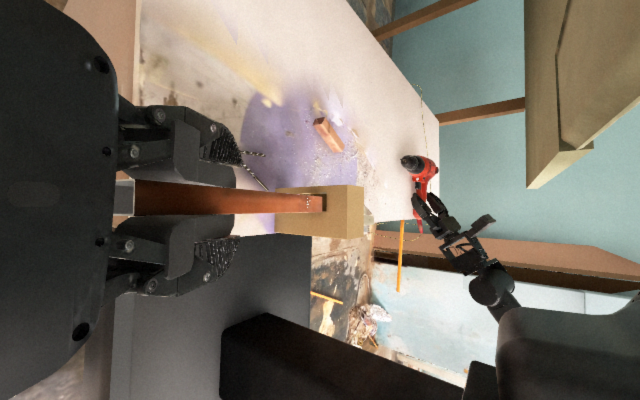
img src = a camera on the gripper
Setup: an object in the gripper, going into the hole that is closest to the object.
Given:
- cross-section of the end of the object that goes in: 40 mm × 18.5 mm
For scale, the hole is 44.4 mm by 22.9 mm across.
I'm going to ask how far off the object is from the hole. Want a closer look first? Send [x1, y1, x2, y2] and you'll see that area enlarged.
[160, 90, 360, 290]
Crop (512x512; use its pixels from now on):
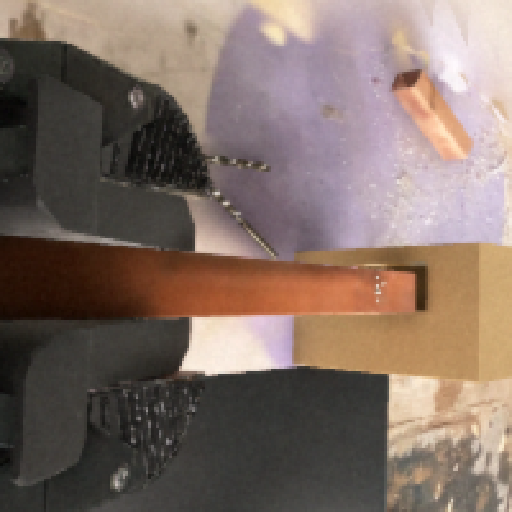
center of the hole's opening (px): (389, 286)
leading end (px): (378, 293)
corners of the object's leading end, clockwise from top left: (343, 274), (415, 272), (415, 312), (343, 312)
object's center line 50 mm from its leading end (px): (314, 290)
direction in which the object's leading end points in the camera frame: [0.48, 0.03, 0.88]
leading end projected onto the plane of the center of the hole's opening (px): (385, 293)
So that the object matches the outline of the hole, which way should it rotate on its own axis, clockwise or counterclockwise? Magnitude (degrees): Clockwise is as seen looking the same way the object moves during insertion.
clockwise, 1°
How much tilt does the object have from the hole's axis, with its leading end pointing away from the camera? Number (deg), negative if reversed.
8
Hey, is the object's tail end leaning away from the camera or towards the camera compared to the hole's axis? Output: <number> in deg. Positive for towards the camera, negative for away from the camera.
8
